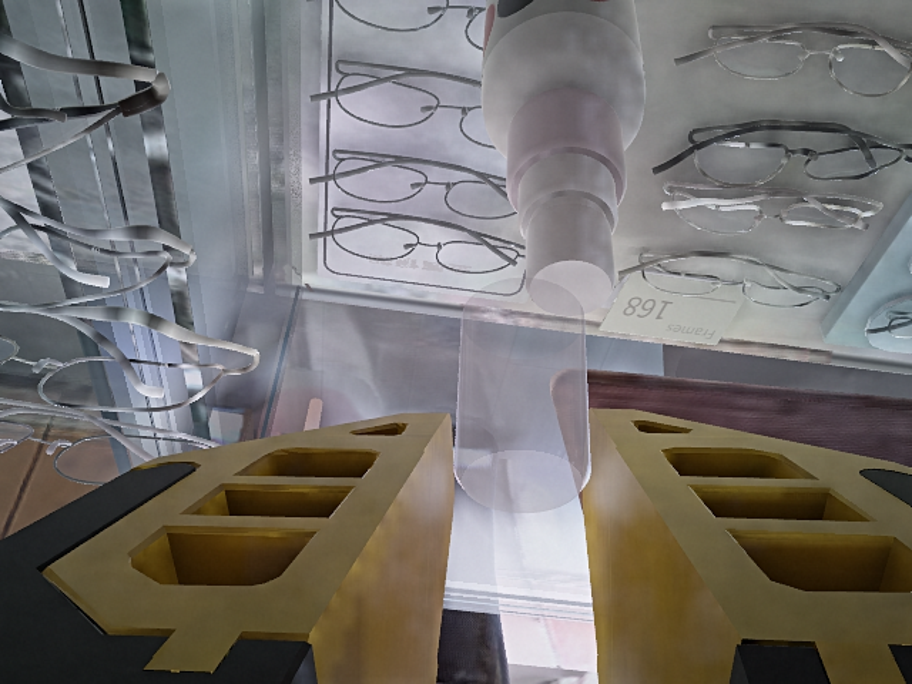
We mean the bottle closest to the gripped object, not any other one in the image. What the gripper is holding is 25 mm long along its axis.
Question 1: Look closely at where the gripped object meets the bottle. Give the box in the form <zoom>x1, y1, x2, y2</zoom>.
<zoom>380, 220, 760, 600</zoom>
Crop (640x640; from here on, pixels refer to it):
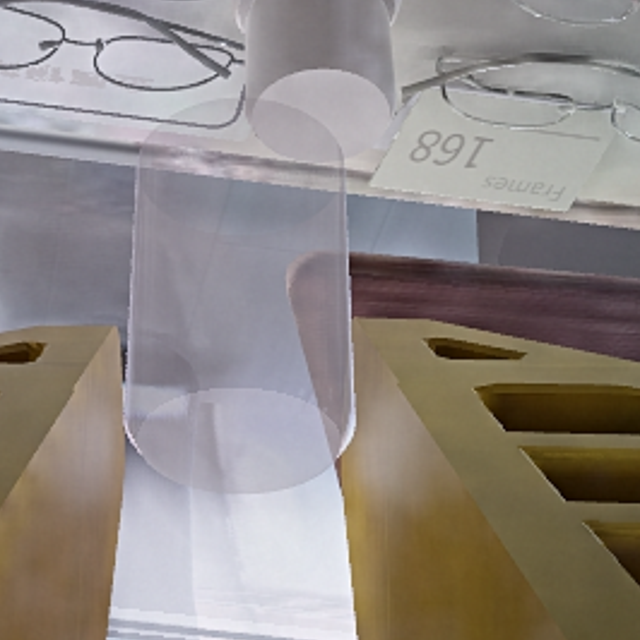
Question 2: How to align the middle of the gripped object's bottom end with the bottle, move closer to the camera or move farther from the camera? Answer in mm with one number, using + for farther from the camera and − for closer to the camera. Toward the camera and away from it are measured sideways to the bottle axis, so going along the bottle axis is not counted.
+3
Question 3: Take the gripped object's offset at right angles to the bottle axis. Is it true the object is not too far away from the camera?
Yes
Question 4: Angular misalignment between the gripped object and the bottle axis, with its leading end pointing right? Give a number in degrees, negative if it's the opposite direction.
0
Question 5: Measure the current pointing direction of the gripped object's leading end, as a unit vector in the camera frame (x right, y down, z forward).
[0.05, -0.76, 0.65]
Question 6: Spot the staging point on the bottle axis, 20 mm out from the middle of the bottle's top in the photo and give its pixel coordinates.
[328, 310]
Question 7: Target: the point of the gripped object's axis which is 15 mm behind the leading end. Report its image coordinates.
[239, 323]
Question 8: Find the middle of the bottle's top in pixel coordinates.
[320, 117]
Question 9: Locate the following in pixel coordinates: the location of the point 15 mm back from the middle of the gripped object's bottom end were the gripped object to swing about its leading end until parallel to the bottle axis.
[239, 325]
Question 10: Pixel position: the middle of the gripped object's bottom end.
[240, 170]
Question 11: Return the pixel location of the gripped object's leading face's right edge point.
[344, 168]
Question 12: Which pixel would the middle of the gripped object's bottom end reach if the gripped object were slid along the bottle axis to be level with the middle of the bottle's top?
[240, 95]
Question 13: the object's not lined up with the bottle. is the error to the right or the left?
to the left
